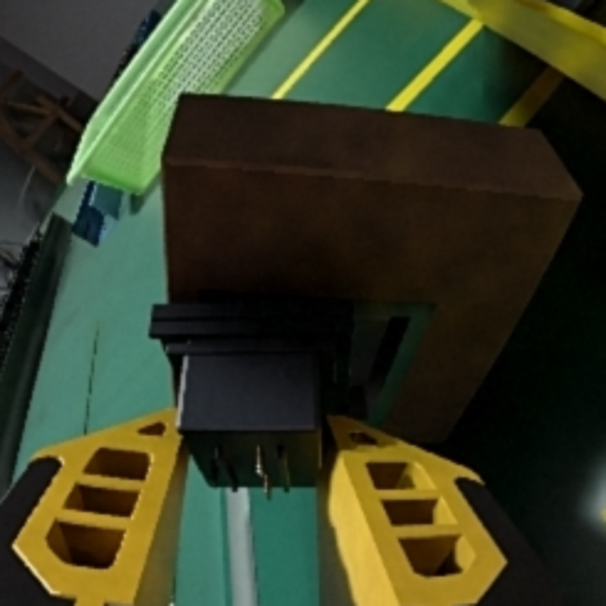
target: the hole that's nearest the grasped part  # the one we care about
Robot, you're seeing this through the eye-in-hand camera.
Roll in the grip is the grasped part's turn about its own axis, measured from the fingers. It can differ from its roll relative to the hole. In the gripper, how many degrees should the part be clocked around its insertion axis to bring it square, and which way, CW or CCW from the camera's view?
10° CW
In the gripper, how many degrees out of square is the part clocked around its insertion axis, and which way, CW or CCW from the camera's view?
10° CCW
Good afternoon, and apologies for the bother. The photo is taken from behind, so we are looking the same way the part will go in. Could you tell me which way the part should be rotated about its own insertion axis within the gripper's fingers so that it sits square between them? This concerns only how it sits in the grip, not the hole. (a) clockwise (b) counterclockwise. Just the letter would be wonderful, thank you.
a
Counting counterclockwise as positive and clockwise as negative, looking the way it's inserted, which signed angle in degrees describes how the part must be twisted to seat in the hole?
-10°
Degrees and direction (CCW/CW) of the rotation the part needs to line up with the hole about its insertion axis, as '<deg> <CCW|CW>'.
10 CW
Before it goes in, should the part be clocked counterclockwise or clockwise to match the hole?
clockwise
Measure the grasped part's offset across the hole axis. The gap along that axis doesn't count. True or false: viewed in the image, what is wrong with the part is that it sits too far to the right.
False
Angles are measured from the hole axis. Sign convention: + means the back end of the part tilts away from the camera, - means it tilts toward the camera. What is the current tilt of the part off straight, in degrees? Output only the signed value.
+7
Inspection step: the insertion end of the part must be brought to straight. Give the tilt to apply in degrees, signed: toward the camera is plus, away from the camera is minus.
-7°
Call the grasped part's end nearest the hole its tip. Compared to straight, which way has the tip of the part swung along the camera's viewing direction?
Toward the camera
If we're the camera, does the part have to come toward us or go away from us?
away from us
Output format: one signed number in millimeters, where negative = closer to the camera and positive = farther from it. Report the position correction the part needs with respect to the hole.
12.8
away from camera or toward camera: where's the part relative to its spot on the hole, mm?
toward camera, 12.8 mm
